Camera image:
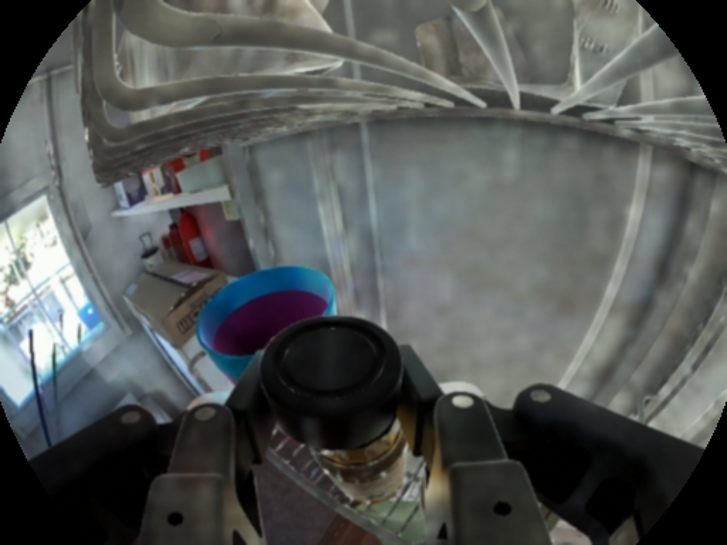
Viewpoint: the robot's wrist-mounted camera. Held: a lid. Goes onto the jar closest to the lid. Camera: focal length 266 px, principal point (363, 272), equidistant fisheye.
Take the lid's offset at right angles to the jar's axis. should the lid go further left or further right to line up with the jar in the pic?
further right
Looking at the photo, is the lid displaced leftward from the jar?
Yes
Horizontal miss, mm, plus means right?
-3.2 mm
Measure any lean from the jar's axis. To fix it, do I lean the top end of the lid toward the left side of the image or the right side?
Left side
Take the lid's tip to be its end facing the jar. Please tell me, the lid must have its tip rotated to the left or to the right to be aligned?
To the right.
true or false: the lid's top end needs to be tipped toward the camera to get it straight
true
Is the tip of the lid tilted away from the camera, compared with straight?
No
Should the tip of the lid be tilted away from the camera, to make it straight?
Yes
